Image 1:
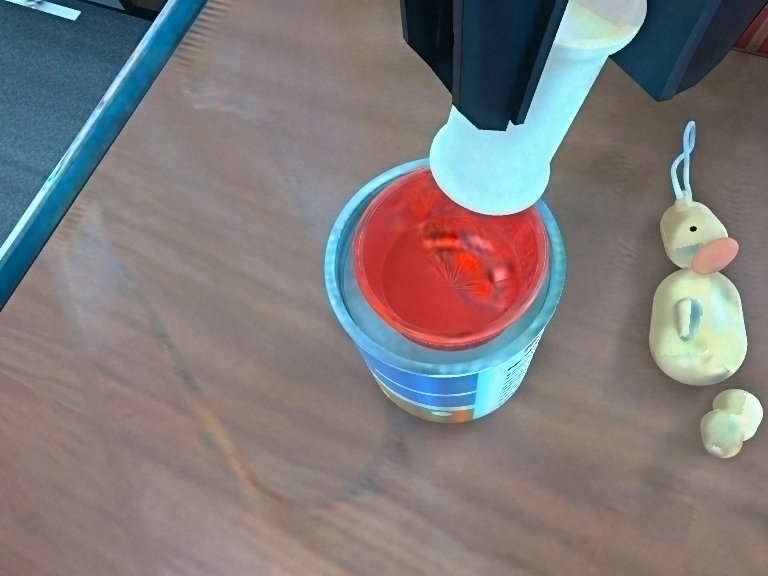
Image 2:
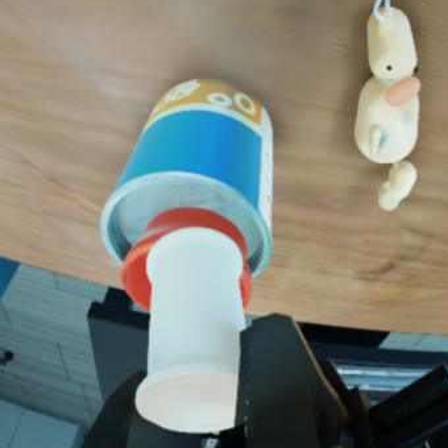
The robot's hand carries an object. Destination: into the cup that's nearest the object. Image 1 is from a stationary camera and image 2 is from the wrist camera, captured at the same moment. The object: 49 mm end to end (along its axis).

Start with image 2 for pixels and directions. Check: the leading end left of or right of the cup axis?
right
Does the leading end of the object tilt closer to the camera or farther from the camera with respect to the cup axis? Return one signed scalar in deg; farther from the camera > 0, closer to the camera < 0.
9
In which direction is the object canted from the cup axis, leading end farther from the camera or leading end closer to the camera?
farther
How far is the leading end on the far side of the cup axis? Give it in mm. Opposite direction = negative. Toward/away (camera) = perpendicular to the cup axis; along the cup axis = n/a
-21.4
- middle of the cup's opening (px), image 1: (448, 246)
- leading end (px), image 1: (488, 165)
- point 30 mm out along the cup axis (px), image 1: (445, 179)
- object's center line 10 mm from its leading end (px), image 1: (499, 138)
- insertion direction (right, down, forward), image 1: [0.12, 0.37, 0.92]
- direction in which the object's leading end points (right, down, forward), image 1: [-0.10, 0.44, 0.89]
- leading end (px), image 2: (194, 264)
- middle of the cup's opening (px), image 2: (184, 290)
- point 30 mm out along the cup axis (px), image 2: (168, 364)
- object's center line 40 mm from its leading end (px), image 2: (199, 374)
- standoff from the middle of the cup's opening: 5.2 mm
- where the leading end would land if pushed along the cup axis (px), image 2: (197, 251)
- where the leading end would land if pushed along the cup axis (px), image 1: (487, 177)
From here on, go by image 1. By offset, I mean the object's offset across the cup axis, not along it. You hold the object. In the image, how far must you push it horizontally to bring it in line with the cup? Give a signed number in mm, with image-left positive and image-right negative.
+9.0 mm
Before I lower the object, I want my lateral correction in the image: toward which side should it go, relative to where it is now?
The left.
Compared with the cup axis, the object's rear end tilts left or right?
right
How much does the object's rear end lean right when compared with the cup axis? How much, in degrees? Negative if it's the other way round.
12
